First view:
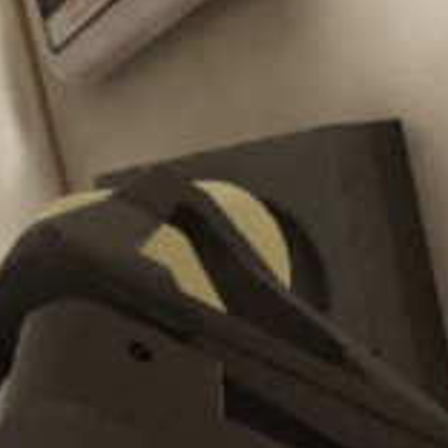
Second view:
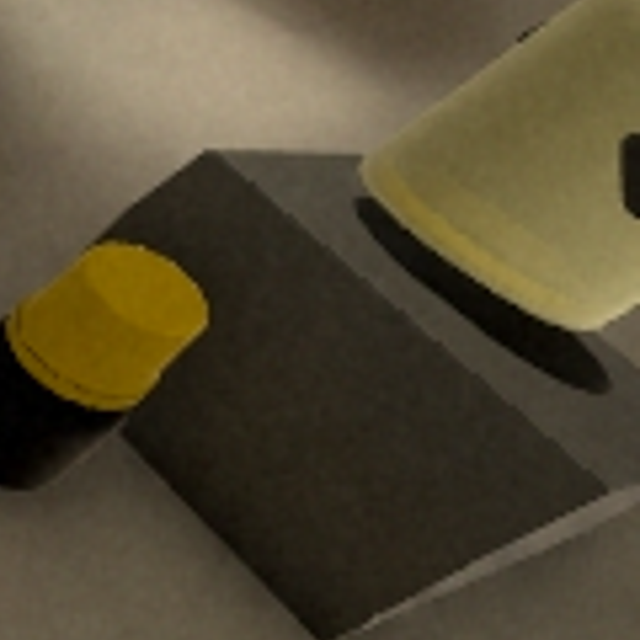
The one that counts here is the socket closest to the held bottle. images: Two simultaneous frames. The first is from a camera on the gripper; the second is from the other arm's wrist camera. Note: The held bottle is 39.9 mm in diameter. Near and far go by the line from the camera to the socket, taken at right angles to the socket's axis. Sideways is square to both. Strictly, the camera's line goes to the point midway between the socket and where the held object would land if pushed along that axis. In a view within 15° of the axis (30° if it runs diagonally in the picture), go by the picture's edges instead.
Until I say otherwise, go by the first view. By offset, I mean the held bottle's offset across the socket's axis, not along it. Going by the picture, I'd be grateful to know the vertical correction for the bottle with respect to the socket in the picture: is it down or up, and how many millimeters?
Down, 7 mm
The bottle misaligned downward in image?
No
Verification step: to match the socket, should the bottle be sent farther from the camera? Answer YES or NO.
NO
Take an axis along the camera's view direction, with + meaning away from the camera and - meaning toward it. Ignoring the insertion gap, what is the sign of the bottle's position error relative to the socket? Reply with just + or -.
+
